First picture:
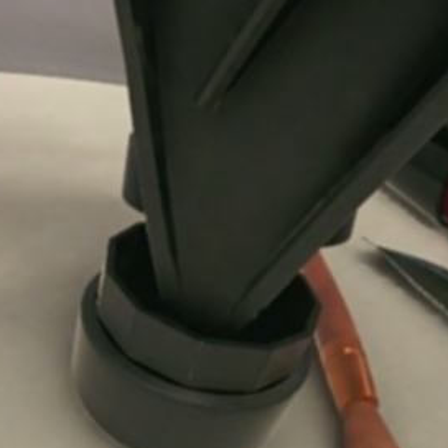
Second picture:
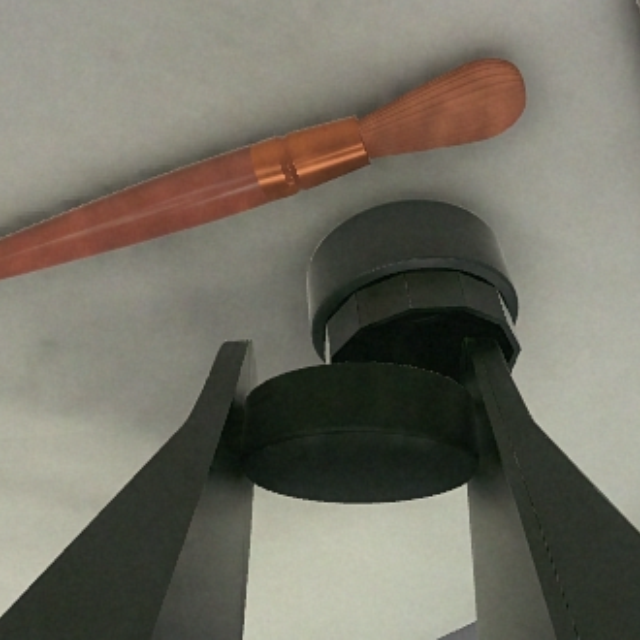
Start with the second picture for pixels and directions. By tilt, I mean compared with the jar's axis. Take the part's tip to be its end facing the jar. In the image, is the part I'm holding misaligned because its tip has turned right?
Yes

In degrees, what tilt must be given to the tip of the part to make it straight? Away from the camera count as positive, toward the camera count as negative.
+8°

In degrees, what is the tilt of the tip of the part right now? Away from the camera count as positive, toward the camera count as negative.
-8°

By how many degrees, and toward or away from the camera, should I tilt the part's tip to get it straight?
8 degrees, away from the camera.

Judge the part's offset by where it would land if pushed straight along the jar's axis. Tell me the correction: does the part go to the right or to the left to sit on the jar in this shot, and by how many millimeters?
To the right, 14.8 millimeters

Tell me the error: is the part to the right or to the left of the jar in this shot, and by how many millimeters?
To the left, 14.8 millimeters

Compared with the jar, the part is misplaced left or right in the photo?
Left
